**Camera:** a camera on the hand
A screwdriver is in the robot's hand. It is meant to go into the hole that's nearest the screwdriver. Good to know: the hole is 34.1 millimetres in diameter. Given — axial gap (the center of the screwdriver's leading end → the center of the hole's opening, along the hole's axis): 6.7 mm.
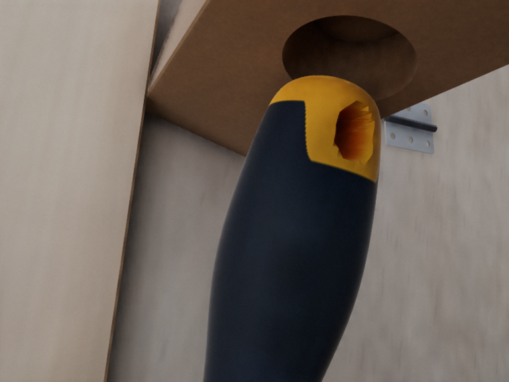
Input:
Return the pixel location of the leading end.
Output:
[332, 84]
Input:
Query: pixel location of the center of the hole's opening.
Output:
[346, 65]
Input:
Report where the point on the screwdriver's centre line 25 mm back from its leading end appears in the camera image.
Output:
[307, 181]
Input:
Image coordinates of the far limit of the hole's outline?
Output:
[337, 101]
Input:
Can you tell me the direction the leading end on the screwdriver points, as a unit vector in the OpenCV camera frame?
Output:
[0.25, -0.97, 0.07]
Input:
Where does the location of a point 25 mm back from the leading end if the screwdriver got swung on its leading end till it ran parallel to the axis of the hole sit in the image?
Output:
[311, 175]
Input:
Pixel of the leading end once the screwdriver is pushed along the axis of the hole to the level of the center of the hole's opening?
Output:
[336, 61]
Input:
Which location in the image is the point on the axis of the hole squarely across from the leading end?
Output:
[341, 87]
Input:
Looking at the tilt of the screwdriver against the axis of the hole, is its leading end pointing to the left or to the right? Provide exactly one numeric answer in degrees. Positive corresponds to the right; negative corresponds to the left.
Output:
1
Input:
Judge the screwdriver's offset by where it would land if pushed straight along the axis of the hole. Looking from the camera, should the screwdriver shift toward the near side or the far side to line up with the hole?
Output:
Far side
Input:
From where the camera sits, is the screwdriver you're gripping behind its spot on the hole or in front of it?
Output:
In front
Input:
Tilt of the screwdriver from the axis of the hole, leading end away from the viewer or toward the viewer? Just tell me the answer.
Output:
Toward
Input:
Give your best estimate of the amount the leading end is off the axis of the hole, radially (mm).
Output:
3
